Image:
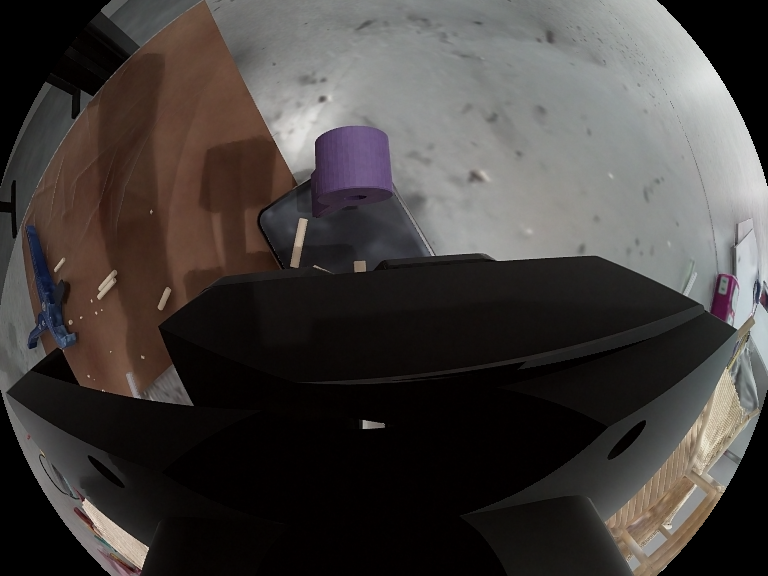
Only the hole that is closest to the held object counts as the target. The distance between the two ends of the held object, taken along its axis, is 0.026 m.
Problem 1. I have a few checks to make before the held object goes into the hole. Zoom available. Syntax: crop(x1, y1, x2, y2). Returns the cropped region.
crop(300, 150, 430, 280)
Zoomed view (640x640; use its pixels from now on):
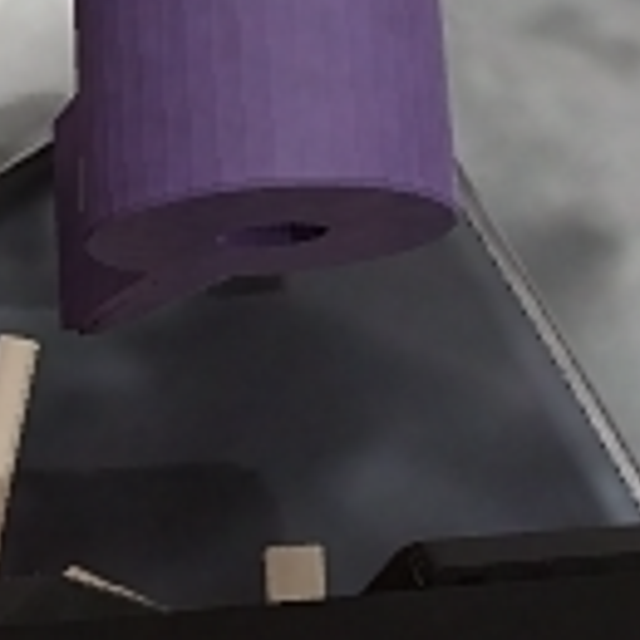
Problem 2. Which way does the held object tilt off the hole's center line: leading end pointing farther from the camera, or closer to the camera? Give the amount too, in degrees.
0°
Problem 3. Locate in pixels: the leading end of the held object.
(292, 546)
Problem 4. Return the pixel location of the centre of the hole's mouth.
(272, 235)
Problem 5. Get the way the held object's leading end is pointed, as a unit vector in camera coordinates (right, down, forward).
[-0.08, -0.99, -0.10]
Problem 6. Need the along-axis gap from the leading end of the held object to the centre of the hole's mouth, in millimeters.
26.1 mm
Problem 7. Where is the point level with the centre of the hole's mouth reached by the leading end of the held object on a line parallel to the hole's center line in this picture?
(269, 240)
